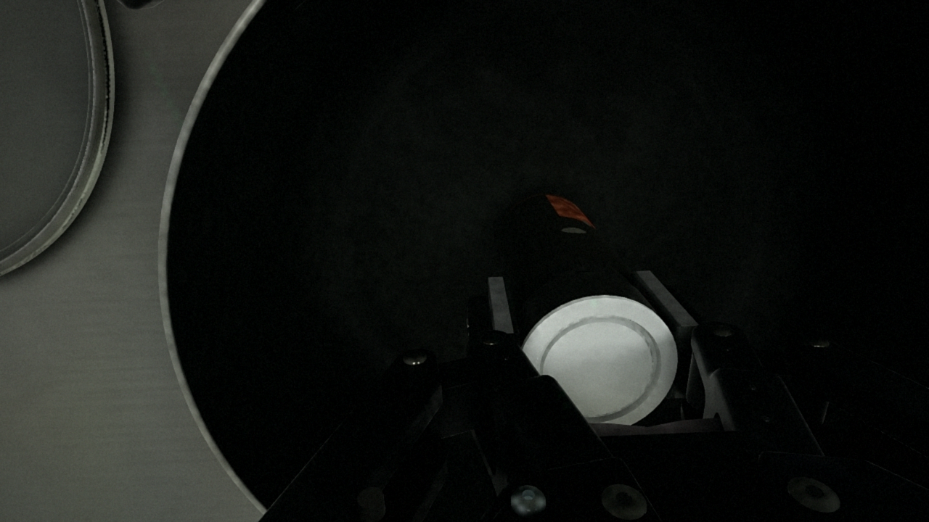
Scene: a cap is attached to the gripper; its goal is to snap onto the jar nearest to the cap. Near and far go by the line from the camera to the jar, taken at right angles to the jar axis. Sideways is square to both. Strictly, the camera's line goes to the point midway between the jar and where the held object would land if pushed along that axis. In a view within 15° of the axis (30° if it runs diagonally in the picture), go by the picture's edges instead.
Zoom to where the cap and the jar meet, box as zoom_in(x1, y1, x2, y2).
zoom_in(450, 190, 730, 470)
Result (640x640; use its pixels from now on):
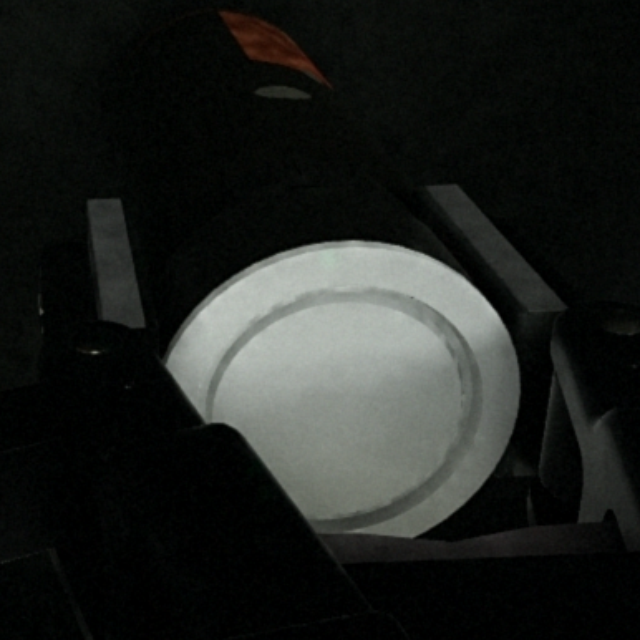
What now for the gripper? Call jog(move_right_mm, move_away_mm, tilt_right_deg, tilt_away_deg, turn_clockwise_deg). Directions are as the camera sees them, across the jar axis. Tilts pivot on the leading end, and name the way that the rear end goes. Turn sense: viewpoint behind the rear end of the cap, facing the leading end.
jog(2.9, 3.3, 0, 0, 0)
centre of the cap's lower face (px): [301, 337]
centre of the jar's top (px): [305, 293]
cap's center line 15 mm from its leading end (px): [332, 404]
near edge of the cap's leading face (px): [237, 203]
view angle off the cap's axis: 33°
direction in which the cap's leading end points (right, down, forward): [-0.02, -0.36, 0.93]
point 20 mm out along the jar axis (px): [343, 371]
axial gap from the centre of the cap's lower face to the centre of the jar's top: 14.8 mm
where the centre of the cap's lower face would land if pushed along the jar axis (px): [276, 283]
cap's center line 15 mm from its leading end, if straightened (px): [332, 405]
